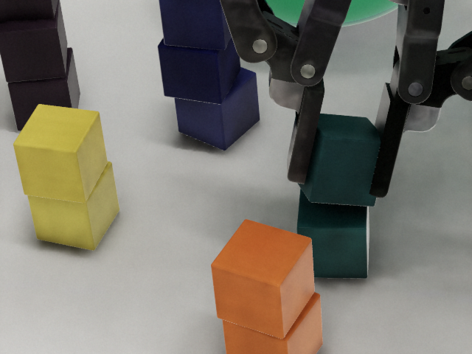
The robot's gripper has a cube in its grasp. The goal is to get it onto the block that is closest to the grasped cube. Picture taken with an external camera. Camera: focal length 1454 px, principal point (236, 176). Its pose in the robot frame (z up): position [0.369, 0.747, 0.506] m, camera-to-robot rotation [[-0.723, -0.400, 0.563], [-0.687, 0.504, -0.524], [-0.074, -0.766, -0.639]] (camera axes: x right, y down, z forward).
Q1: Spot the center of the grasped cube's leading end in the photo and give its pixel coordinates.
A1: (332, 191)
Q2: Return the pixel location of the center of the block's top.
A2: (332, 205)
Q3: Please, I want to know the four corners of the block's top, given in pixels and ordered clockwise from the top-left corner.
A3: (300, 183), (368, 183), (366, 229), (296, 228)
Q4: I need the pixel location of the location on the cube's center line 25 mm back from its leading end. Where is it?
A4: (346, 128)
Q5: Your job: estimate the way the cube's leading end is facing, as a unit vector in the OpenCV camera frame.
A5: [-0.18, 0.91, 0.36]
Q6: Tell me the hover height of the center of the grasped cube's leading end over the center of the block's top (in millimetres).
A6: 7 mm
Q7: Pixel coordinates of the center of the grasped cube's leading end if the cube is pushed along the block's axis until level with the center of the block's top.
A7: (332, 205)
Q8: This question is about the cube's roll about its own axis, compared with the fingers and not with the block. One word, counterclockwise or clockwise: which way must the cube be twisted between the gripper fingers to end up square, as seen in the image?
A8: clockwise
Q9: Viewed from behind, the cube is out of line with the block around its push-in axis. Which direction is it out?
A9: Counterclockwise
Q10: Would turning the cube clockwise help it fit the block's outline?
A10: Yes.
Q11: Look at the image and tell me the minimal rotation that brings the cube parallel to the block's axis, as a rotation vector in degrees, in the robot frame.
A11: [-23, -2, 0]
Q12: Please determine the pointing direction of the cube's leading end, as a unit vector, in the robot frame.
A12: [-0.03, 0.39, -0.92]
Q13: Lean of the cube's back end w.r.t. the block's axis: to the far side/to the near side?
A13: far side
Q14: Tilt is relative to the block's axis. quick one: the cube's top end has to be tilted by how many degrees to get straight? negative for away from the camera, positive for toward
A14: +19°
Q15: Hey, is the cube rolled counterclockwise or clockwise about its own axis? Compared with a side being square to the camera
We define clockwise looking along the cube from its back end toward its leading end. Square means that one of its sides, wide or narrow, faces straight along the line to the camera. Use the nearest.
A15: counterclockwise
